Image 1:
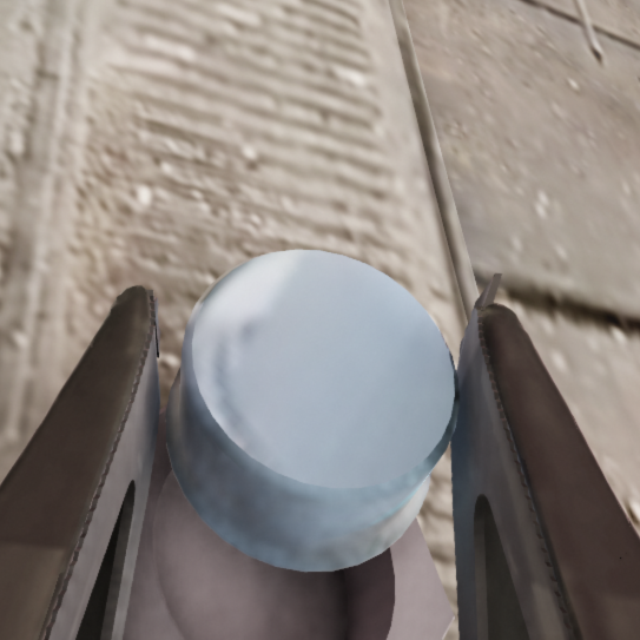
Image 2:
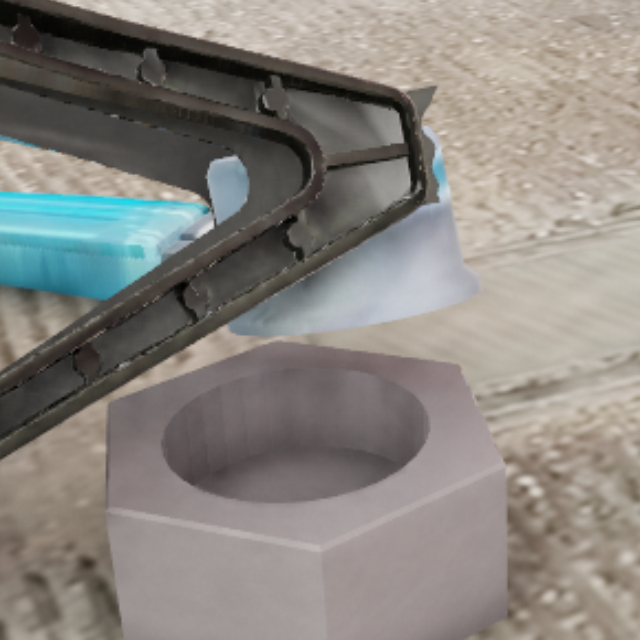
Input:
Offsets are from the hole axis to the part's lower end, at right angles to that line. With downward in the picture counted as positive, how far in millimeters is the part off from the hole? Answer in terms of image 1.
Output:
-10.5 mm
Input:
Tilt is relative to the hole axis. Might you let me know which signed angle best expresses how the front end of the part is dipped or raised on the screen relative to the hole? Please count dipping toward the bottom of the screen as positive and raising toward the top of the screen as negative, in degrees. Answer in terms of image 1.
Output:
+10.0°
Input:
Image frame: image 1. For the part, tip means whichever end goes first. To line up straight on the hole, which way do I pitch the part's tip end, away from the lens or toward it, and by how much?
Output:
Toward the lens, 14.2°
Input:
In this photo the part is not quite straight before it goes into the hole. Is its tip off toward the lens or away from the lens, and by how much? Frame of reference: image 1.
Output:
Away from the lens, 14.2°
